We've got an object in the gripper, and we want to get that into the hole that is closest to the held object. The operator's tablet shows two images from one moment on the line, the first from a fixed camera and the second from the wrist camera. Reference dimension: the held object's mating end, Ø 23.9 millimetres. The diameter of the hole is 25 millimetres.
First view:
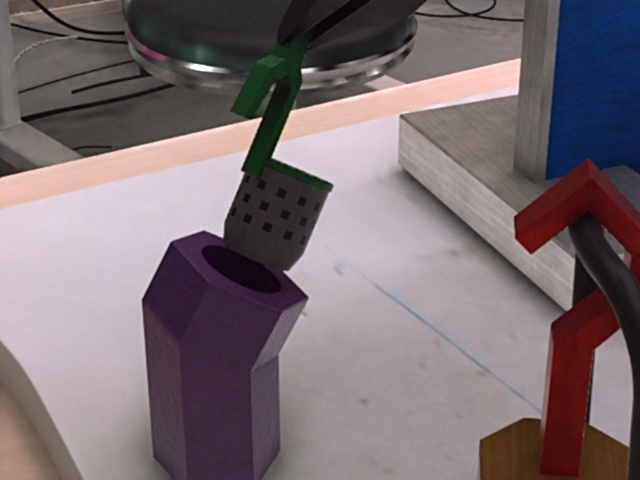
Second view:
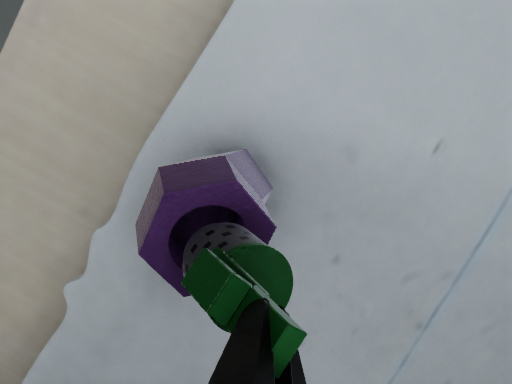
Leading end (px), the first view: (255, 257)
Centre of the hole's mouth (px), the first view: (241, 268)
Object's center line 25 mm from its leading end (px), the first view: (289, 175)
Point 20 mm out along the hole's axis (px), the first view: (273, 208)
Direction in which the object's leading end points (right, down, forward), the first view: [-0.38, 0.92, 0.06]
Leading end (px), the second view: (214, 254)
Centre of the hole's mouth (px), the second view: (209, 241)
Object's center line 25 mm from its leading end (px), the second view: (247, 287)
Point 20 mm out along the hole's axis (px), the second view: (220, 277)
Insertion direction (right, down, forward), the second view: [-0.23, -0.43, 0.87]
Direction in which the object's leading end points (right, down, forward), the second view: [-0.40, -0.25, 0.88]
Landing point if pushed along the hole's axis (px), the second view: (212, 246)
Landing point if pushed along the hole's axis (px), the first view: (248, 272)

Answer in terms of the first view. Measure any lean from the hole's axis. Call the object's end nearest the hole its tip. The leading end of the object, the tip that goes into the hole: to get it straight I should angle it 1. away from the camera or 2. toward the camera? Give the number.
1

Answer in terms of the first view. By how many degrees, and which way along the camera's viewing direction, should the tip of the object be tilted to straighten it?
13.5° away from the camera

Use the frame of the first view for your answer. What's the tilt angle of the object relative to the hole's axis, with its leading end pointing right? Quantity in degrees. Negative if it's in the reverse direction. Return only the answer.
5.1

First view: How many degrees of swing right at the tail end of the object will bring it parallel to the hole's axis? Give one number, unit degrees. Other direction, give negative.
5.1

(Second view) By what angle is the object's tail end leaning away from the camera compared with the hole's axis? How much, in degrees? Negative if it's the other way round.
-6.9

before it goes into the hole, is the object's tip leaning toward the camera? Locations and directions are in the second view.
no
